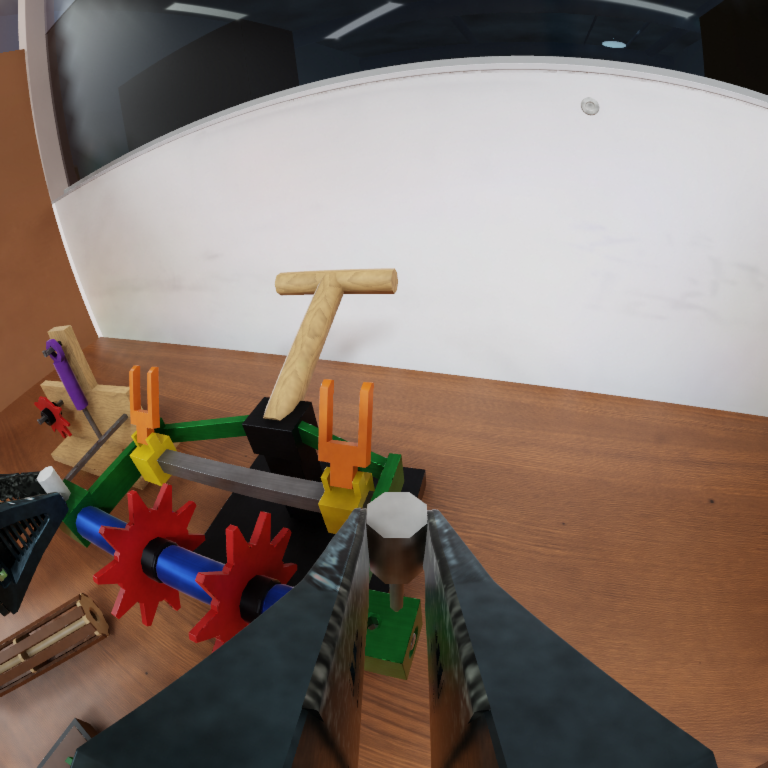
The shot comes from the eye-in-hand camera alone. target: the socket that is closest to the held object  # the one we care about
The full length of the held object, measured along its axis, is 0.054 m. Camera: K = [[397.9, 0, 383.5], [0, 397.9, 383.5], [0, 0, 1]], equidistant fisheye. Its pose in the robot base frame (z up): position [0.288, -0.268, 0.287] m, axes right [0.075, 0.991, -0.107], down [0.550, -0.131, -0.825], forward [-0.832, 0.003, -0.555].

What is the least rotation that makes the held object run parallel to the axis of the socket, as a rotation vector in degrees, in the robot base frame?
[5, 1, 0]

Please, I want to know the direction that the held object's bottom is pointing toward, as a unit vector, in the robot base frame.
[0.01, -0.09, -1.00]

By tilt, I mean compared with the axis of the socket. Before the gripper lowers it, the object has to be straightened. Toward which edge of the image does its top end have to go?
Left

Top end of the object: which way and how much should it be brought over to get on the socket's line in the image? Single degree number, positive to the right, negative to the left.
-5°

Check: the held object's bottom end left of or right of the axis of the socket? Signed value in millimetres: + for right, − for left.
9.9

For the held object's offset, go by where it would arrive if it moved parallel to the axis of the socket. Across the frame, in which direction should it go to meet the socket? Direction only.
left

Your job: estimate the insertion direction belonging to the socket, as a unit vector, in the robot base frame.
[0.00, 0.00, -1.00]

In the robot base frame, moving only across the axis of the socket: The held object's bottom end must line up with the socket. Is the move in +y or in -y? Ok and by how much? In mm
-y, 10.9 mm

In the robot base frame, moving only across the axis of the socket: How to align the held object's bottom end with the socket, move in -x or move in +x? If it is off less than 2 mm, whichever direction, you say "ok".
-x

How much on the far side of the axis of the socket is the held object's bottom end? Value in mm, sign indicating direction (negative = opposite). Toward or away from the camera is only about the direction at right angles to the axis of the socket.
-6.5

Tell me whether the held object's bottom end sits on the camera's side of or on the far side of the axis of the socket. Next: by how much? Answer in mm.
Camera's side, 6.5 mm

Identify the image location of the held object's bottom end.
(396, 609)

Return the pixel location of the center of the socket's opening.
(371, 621)

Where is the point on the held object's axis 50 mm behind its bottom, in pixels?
(396, 523)

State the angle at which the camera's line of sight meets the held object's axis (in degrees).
24°

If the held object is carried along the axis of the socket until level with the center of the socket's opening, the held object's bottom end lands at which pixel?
(400, 629)

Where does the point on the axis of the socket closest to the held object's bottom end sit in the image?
(363, 601)

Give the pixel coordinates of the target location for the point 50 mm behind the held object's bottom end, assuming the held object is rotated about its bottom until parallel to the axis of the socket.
(378, 527)
